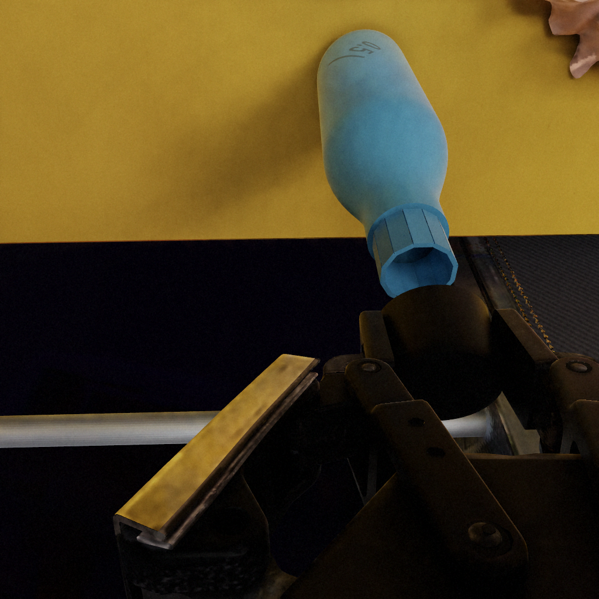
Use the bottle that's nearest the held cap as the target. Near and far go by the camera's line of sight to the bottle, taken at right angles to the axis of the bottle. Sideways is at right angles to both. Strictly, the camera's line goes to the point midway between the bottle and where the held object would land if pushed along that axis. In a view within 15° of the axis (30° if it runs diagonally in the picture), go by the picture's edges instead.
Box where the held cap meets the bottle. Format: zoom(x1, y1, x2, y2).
zoom(250, 170, 550, 470)
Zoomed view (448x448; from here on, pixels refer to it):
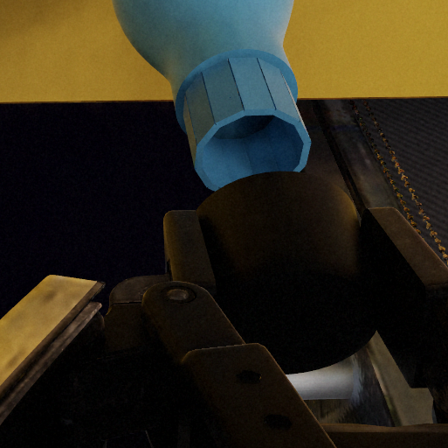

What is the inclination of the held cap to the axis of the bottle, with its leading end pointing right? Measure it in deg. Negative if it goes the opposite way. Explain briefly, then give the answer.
Leading end at [270, 230]
20 mm back along its center line: [284, 300]
If it were straight, that would be at [291, 297]
The difference has a component of 7.2 px left
At about 4.9 px/mm, that's 7.2 / 4.9 = 1.5 mm
Its back end leans asin(1.5 / 20) = 4° that way, so its leading end points right
Final answer: 4

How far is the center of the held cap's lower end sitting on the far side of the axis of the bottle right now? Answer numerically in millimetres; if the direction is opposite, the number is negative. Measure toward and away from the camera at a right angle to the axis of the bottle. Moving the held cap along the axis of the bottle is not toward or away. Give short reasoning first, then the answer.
Leading end at [270, 230], bottle at [252, 155]
Gap along the axis ≈ 38.3 mm
Pushed straight on, it lands at [240, 129]
Its miss has a component of 29.0 px closer to the camera
Scale that way ≈ 2.83 px/mm
Offset = 29.0 / 2.83 = 10.2 mm
Final answer: -10.2

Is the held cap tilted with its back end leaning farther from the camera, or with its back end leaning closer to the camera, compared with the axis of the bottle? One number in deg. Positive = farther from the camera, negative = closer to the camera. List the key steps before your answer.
If it were straight, the held cap would be seen about 47° from end-on
It's seen about 48° from end-on
Its back end leans 48 - 47 = 1° farther from the camera, so its leading end points closer to the camera
Final answer: 1

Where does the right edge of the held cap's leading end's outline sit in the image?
[355, 211]

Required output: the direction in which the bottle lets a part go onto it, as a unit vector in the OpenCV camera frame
[-0.02, -0.67, 0.75]

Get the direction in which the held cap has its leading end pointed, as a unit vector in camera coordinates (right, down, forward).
[0.04, -0.70, 0.71]

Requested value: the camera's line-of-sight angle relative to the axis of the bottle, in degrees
41°

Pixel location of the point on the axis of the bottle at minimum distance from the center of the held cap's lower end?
[283, 257]
